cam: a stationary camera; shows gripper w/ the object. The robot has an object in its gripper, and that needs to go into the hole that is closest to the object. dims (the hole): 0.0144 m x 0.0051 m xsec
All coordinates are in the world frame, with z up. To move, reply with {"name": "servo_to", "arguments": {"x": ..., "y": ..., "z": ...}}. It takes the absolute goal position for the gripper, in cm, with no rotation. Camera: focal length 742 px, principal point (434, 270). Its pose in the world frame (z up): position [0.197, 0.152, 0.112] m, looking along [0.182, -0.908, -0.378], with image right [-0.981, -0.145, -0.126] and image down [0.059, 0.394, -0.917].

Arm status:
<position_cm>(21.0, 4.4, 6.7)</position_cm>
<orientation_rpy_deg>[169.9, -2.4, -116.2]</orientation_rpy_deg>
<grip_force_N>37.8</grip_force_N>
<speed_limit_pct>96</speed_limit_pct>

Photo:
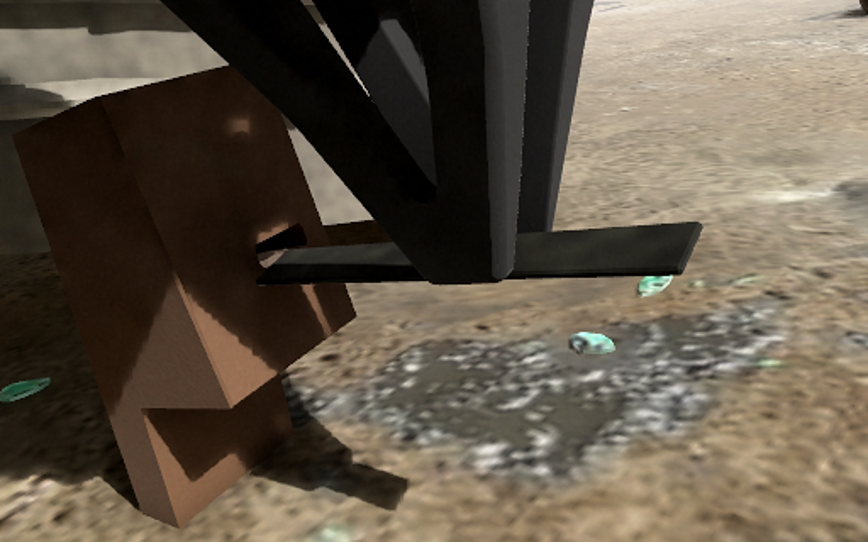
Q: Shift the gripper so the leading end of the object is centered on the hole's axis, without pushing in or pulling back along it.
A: {"name": "servo_to", "arguments": {"x": 20.8, "y": 3.8, "z": 7.0}}
